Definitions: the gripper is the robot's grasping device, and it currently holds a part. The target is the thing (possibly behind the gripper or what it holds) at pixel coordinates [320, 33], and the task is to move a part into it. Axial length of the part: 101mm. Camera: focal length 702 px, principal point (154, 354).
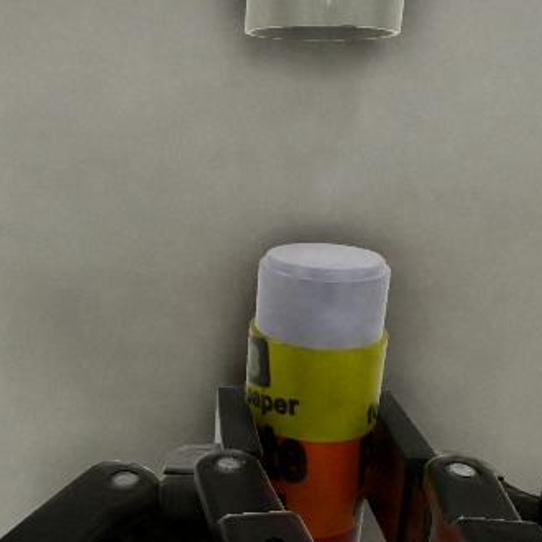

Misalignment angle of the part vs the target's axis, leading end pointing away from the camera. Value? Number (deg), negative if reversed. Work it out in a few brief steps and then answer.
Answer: If it were straight, the part would be seen about 101° from end-on
It's seen about 103° from end-on
Its rear end leans 103 - 101 = 2° away from the camera, so its leading end points towards the camera
Answer: -2
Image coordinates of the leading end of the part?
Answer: (324, 254)
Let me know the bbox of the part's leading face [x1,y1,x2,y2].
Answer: [265, 242, 386, 269]
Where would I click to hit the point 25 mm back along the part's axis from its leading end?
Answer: (313, 365)
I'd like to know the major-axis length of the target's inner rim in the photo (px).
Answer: 144
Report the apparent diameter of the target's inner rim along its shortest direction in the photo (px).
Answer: 14
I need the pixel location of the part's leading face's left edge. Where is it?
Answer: (265, 251)
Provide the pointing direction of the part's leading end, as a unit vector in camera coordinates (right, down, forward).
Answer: [0.01, -0.93, -0.37]
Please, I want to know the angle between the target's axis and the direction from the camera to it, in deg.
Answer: 85
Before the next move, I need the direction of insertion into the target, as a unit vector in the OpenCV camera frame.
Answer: [0.02, -0.94, -0.33]
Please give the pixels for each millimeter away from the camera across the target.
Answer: 0.5
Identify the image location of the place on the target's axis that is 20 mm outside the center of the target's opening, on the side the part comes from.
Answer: (310, 142)
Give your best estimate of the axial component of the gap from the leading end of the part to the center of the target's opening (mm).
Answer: 42.2
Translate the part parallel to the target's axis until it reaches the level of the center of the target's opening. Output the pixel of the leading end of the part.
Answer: (348, 32)
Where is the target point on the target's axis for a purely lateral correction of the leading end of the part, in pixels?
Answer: (300, 251)
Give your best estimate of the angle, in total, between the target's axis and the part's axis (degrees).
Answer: 2
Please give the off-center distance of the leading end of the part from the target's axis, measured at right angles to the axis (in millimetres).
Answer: 5.5
